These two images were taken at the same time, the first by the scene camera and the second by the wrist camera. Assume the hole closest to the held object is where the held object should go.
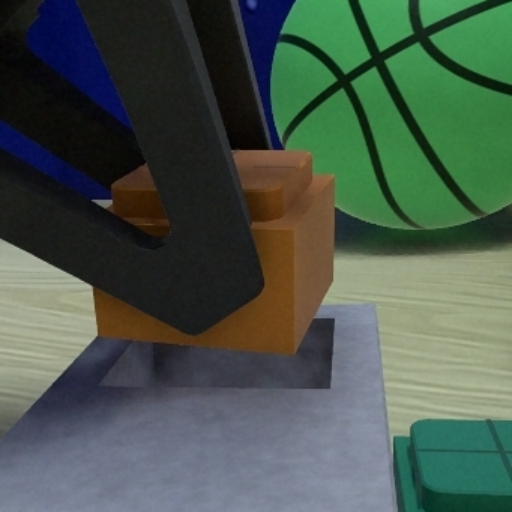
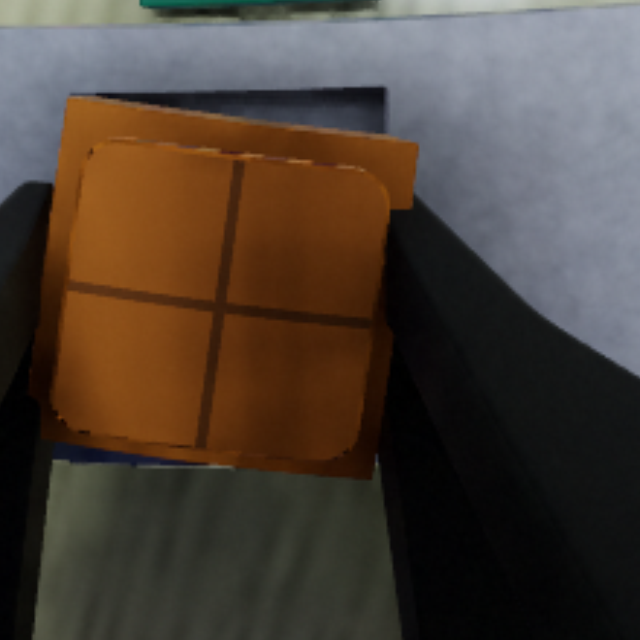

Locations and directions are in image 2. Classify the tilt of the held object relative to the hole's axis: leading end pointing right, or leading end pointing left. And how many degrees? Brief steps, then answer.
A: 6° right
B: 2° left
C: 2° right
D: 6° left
Leading end at (219, 265)
20 mm back along its center line: (220, 299)
If it were straight, that would be at (195, 304)
The difference has a component of 24.0 px right
At about 11.39 px/mm, that's 24.0 / 11.39 = 2.1 mm
Its back end leans asin(2.1 / 20) = 6° that way, so its leading end points left
Final answer: D
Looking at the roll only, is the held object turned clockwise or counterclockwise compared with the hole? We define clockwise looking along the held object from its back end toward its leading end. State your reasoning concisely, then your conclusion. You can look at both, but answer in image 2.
Across its leading end, its midline runs from (69, 243) to (370, 282)
Matched to the hole, that would run from (68, 266) to (371, 259)
So it's rolled about 9° clockwise
Final answer: clockwise
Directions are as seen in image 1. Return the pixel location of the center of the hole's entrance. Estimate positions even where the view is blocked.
(226, 349)
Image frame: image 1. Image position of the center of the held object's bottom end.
(221, 307)
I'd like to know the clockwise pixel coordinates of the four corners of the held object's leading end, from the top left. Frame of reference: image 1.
(97, 337), (167, 270), (333, 280), (294, 355)
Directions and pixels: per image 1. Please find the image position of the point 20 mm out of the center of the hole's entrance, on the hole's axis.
(220, 234)
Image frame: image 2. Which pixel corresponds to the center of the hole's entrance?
(230, 250)
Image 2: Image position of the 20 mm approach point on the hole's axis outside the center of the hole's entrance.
(210, 284)
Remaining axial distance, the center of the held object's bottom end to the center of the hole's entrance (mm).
7.4 mm
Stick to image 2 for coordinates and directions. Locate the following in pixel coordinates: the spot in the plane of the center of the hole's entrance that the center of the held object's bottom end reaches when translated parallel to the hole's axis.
(227, 254)
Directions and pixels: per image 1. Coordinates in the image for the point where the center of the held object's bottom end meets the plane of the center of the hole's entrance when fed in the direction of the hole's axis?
(224, 348)
